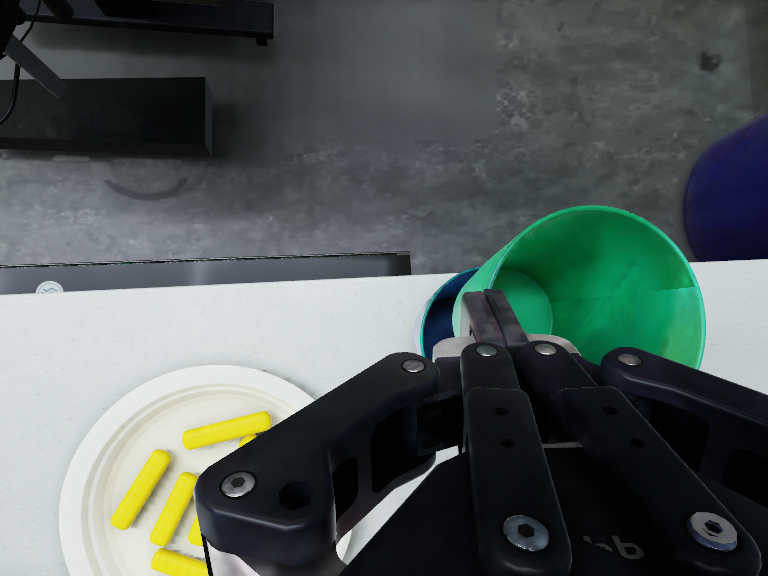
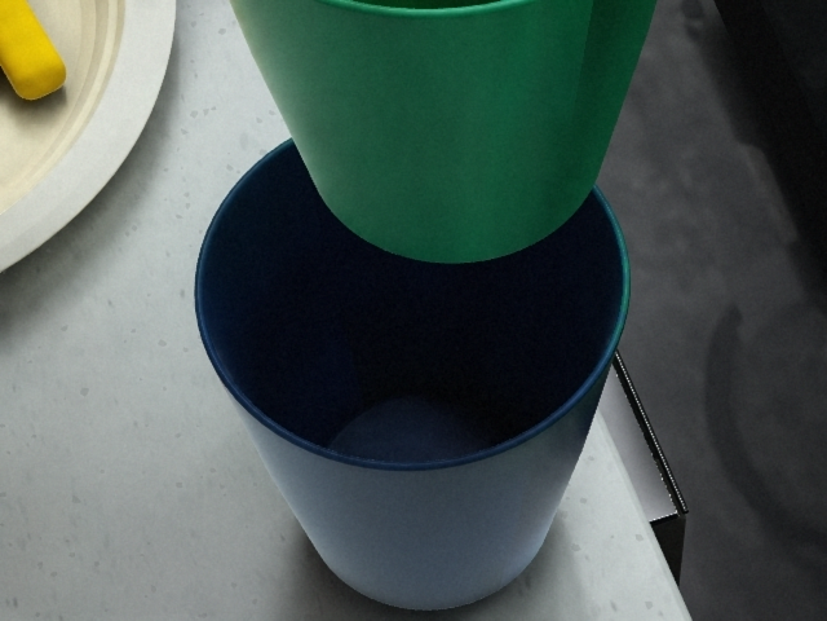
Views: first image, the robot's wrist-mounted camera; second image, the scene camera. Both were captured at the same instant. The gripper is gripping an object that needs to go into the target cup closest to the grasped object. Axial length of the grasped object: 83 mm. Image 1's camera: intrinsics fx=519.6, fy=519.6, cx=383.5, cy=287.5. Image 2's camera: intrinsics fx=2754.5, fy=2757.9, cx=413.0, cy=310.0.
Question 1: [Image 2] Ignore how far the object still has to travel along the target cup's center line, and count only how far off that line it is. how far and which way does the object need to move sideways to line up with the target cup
9.3 mm left
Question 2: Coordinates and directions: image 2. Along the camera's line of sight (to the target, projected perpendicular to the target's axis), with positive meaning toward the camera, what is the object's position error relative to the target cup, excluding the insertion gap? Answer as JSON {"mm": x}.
{"mm": -7.4}
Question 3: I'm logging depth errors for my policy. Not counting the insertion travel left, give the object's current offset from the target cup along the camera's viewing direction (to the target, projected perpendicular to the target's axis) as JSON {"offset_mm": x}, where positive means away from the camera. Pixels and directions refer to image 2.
{"offset_mm": 7.4}
